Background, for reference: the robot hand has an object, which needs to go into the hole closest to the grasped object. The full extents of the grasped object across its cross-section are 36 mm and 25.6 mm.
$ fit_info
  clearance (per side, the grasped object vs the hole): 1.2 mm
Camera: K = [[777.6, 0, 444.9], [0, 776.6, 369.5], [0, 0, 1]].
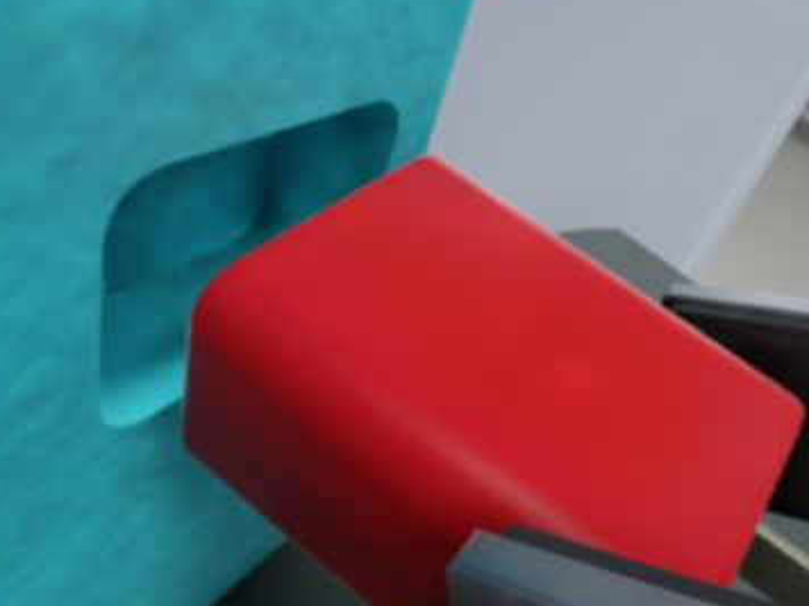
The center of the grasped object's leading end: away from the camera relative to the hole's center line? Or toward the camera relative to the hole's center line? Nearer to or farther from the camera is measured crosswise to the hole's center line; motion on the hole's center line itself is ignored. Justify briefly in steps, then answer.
Leading end at [309, 292], hole at [264, 256]
Gap along the axis ≈ 4.1 mm
Pushed straight in, it lands at [280, 271]
Its miss has a component of 21.4 px away from the camera
Scale that way ≈ 4.9 px/mm
Offset = 21.4 / 4.9 = 4.4 mm
Answer: Away
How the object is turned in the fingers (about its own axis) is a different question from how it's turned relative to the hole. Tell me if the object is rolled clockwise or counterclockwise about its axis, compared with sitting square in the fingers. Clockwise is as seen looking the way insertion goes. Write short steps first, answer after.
Across its leading end, its midline runs from [174, 382] to [409, 225]
Square in the fingers, that would run from [176, 365] to [404, 239]
So it's rolled about 7° counterclockwise
Answer: Counterclockwise
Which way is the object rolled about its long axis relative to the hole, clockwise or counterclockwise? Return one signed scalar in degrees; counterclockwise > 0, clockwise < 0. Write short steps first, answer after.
Across its leading end, its midline runs from [174, 382] to [409, 225]
Matched to the hole, that would run from [176, 366] to [404, 238]
So it's rolled about 7° counterclockwise
Answer: 7
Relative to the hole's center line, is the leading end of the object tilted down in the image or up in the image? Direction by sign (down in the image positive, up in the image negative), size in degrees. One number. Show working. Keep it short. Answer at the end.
Leading end at [309, 292]
30 mm back along its center line: [544, 469]
If it were straight, that would be at [551, 458]
The difference has a component of 13.3 px down in the image
At about 10.56 px/mm, that's 13.3 / 10.56 = 1.3 mm
Its back end leans asin(1.3 / 30) = 2° that way, so its leading end points up in the image
Answer: -2
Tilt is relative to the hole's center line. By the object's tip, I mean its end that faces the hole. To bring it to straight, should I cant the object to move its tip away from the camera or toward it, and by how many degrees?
Tip away from the camera, 3°
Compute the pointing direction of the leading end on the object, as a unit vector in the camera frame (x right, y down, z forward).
[-0.79, -0.59, 0.20]
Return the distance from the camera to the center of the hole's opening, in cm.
8.0 cm
